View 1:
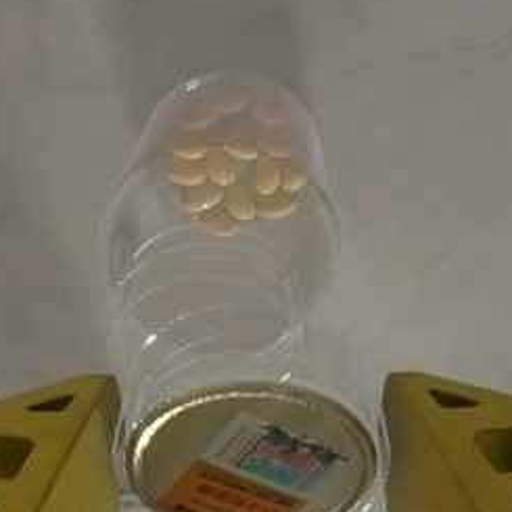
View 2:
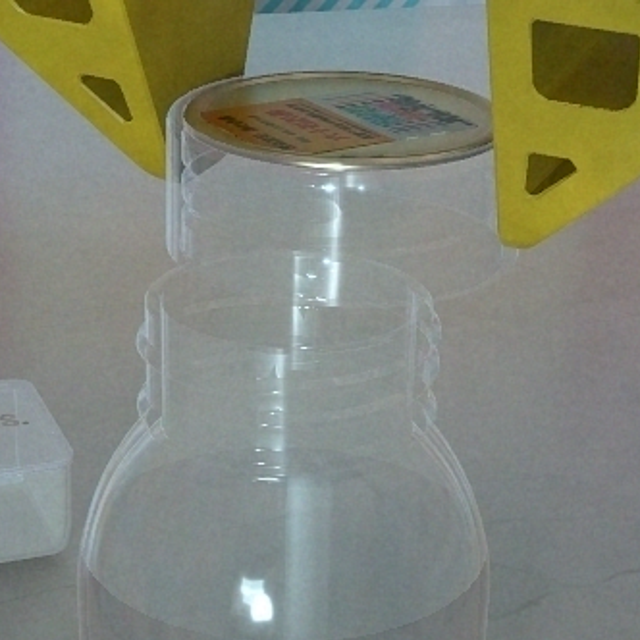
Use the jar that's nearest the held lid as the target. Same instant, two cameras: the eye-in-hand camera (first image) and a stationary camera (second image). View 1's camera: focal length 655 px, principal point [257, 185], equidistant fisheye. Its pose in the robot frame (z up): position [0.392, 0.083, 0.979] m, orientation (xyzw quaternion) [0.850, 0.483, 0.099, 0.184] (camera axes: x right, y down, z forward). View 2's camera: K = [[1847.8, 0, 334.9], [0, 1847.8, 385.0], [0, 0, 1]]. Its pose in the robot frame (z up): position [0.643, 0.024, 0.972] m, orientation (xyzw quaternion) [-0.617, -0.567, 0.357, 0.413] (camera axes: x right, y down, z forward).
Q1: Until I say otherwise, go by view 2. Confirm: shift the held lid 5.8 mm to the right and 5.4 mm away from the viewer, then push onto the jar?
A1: No. That move goes the wrong way. Move the held lid 5.8 mm to the left and 5.4 mm away from the viewer. Then slide it straight on.
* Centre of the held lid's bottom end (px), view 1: [252, 403]
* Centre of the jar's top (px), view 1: [206, 356]
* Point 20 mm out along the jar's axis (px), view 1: [196, 445]
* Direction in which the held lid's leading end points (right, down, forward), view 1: [0.01, -0.41, 0.91]
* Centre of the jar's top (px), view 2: [289, 296]
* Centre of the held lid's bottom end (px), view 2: [342, 244]
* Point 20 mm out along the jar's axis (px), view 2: [292, 128]
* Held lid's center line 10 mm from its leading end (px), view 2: [344, 157]
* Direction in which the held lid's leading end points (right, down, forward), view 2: [-0.03, 0.91, 0.41]
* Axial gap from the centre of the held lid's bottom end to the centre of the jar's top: 8.4 mm
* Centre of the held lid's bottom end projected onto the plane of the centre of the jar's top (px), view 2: [339, 315]
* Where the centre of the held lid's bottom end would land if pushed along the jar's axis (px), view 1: [252, 368]
